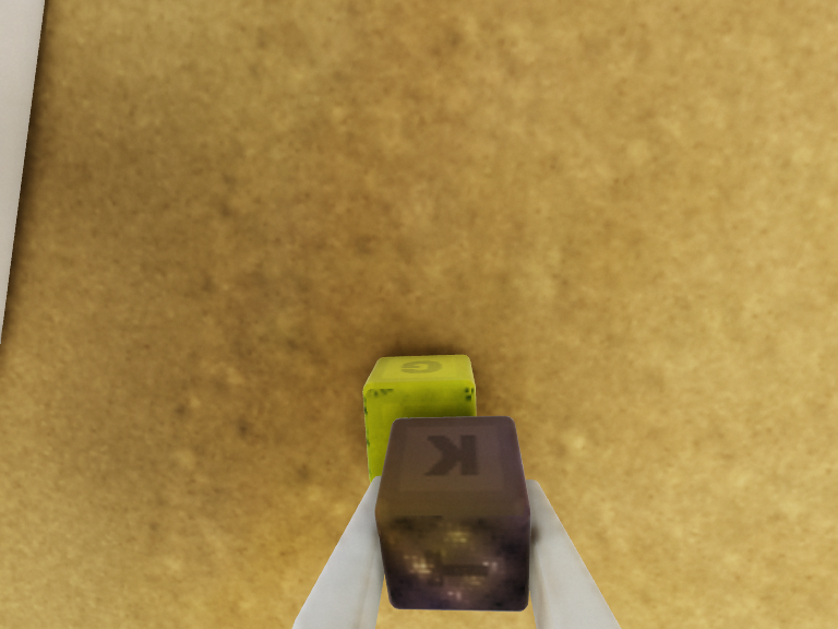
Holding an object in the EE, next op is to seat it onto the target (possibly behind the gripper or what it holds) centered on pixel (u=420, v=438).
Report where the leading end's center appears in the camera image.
(455, 460)
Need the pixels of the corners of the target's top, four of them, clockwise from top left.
(362, 387), (473, 384), (476, 487), (370, 488)
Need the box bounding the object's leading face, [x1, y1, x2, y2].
[392, 412, 513, 502]
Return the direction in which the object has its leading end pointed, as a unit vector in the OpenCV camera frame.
[0.07, -0.42, 0.90]
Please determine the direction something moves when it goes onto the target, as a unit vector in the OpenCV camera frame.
[0.06, -0.17, 0.98]
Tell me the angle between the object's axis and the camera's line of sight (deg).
42 deg
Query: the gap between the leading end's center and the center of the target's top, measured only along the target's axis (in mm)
5 mm
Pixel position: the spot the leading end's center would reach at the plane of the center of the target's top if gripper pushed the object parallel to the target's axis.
(454, 453)
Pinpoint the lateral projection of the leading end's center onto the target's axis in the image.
(419, 444)
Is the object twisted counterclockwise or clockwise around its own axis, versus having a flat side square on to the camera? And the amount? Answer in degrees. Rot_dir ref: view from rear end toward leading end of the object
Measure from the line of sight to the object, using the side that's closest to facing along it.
counterclockwise, 3 deg
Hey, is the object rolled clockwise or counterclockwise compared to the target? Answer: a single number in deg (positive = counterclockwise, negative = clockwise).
1
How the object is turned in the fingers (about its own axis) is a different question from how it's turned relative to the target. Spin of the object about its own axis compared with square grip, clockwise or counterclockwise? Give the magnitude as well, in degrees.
counterclockwise, 3 deg
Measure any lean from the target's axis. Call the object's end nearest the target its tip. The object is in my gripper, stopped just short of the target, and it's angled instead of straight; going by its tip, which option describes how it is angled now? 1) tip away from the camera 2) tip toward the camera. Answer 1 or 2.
2
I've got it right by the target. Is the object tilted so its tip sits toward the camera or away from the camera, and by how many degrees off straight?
Tip toward the camera, 15°
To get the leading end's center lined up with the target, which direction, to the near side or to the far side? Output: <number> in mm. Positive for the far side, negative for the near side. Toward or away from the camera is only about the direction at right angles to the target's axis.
-5
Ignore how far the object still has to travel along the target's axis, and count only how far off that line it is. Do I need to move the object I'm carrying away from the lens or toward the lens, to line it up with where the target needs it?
I need to move it toward the lens.
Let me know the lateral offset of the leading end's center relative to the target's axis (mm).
12 mm
